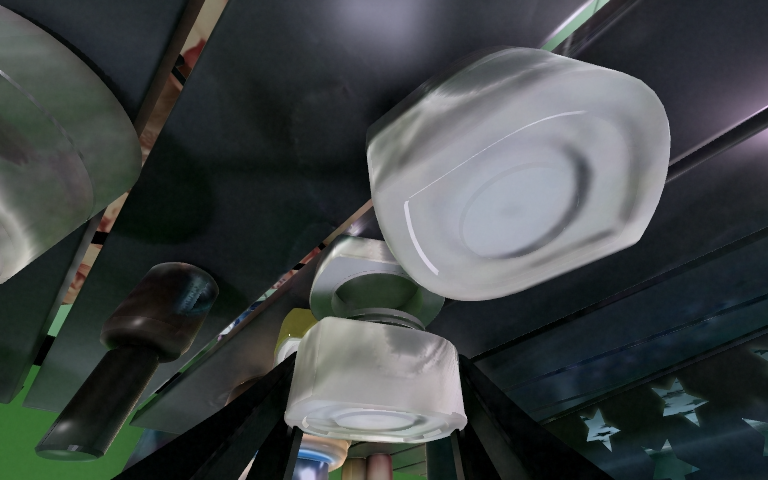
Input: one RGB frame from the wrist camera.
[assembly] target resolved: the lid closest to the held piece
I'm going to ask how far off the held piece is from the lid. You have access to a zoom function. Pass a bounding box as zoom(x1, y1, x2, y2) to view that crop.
zoom(280, 210, 550, 480)
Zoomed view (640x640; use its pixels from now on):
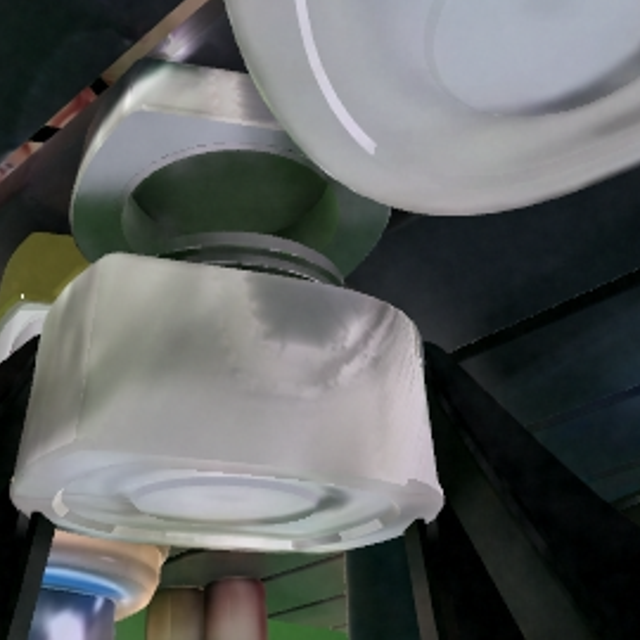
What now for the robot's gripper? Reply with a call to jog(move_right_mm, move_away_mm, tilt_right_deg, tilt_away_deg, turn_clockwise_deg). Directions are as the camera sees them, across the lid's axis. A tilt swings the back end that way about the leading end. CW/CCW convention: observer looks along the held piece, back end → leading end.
jog(0.4, -0.1, 4, -5, 0)
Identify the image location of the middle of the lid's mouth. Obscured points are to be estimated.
[231, 225]
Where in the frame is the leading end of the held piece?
[232, 291]
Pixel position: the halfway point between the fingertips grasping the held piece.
[229, 378]
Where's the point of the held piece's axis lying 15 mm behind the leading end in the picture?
[228, 390]
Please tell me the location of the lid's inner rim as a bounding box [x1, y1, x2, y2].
[121, 150, 339, 285]
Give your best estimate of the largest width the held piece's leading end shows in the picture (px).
224 px
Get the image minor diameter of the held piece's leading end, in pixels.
106 px
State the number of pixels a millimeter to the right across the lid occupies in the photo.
5.7
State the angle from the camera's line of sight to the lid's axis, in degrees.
53 degrees
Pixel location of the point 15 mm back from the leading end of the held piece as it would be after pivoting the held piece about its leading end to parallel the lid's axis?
[235, 386]
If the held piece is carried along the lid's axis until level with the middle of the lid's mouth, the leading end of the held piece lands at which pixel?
[229, 225]
